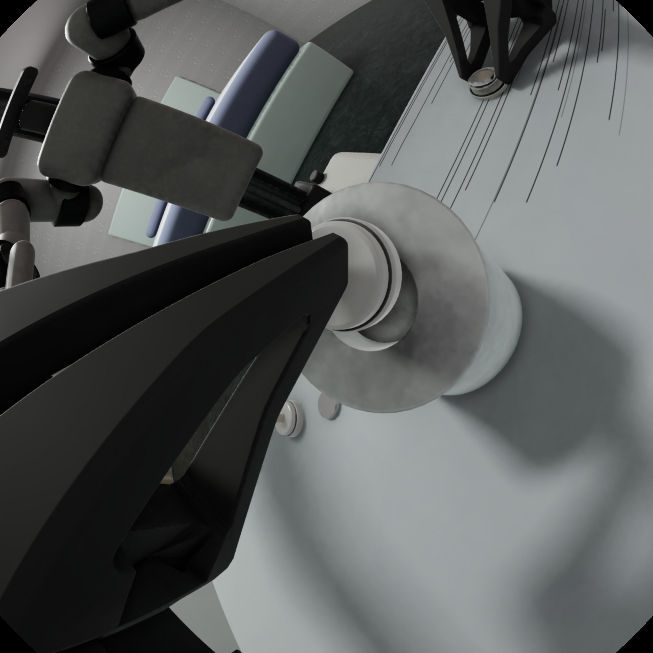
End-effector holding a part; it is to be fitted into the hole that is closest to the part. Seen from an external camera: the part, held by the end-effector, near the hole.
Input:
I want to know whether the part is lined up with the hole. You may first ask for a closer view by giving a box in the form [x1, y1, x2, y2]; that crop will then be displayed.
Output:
[200, 140, 430, 370]
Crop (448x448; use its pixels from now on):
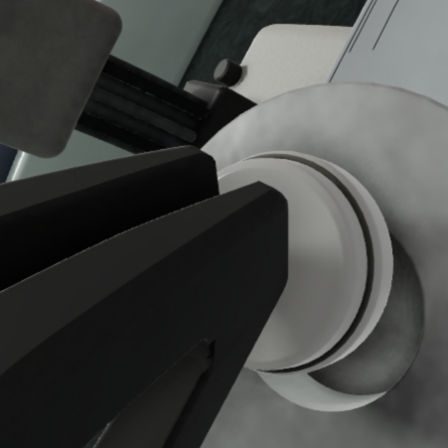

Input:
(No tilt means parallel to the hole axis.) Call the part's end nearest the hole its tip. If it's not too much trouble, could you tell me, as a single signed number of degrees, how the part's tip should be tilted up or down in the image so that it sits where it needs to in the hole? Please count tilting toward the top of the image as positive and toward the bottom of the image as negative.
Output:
-3°

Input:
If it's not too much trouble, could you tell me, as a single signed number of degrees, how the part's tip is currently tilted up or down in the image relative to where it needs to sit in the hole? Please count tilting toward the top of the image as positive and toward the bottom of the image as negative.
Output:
+3°

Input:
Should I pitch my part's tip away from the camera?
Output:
Yes.

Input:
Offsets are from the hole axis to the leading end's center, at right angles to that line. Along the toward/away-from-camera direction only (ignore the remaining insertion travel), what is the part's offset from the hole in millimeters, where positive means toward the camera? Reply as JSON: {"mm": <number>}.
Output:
{"mm": -1.7}

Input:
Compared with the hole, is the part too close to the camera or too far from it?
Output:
Too far
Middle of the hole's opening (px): (323, 310)
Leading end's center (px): (291, 262)
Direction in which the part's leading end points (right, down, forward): [0.53, -0.17, 0.83]

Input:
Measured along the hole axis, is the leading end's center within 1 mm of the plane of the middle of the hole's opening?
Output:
No
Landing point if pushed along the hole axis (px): (312, 264)
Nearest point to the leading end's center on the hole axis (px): (303, 312)
